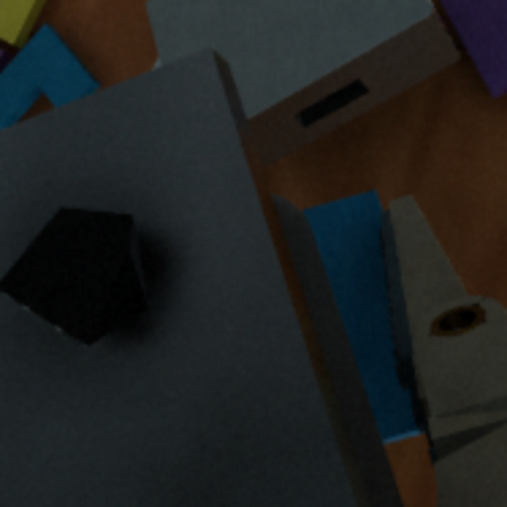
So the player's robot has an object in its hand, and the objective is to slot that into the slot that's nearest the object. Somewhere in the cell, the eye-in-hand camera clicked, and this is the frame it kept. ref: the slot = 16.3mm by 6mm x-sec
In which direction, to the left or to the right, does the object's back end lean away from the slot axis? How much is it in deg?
Left, 4°
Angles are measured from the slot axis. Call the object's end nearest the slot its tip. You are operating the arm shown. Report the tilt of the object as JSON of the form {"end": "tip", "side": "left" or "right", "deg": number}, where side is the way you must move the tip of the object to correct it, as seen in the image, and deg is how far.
{"end": "tip", "side": "left", "deg": 4}
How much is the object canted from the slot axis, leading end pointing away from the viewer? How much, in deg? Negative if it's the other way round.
-3
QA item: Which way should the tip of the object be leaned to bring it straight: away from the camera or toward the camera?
The tip should be leaned 3° away from the camera.
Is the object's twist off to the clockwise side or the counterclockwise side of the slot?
clockwise
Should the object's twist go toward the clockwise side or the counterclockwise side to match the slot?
counterclockwise
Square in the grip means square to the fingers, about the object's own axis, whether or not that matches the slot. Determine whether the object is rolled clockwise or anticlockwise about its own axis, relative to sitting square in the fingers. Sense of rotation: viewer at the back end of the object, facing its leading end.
Clockwise
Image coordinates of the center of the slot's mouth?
(331, 104)
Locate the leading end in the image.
(340, 204)
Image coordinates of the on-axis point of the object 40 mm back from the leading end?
(401, 407)
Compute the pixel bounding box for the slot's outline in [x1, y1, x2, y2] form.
[291, 78, 369, 128]
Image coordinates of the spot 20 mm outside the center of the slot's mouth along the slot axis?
(361, 180)
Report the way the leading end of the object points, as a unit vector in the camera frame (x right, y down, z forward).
[-0.23, -0.83, 0.51]
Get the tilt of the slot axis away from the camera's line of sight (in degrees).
55°
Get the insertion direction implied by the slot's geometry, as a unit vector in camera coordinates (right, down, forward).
[-0.28, -0.78, 0.56]
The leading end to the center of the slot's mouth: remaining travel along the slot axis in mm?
23.1 mm
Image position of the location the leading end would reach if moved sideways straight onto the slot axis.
(367, 193)
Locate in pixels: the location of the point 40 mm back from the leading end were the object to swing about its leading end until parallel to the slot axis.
(413, 399)
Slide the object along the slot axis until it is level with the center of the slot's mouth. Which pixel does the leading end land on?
(306, 113)
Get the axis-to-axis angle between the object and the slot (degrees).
5°
